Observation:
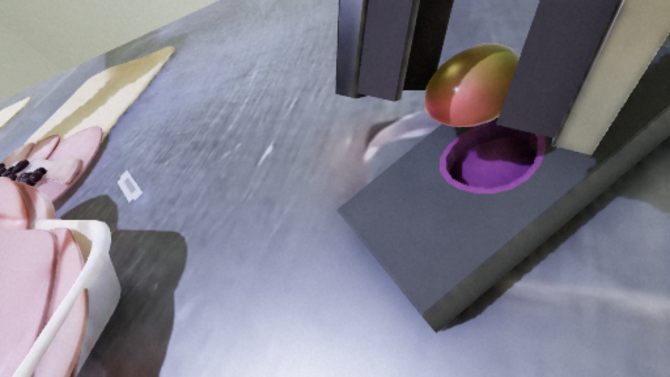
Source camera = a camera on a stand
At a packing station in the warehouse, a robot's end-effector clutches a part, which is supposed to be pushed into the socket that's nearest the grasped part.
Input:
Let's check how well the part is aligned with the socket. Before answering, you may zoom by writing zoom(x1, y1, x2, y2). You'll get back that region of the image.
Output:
zoom(340, 0, 580, 240)
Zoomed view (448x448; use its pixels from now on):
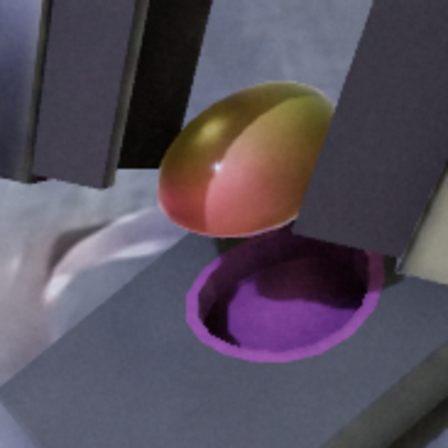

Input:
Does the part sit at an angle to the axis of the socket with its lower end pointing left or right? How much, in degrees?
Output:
Left, 2 degrees

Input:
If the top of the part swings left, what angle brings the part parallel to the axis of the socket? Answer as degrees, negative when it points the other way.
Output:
+2

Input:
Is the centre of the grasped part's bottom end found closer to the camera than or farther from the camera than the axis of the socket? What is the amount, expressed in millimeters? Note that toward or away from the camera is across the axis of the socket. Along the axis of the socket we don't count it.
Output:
Farther, 0.6 mm

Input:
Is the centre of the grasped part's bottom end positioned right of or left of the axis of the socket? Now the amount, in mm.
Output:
Left, 2.2 mm
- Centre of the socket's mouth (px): [280, 285]
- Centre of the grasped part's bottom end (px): [250, 181]
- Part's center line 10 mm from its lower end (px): [244, 101]
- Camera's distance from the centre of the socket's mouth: 8.6 cm
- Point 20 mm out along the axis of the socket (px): [271, 167]
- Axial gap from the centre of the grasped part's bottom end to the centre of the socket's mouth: 18.0 mm
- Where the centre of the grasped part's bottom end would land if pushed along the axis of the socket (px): [262, 284]
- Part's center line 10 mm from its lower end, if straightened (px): [241, 105]
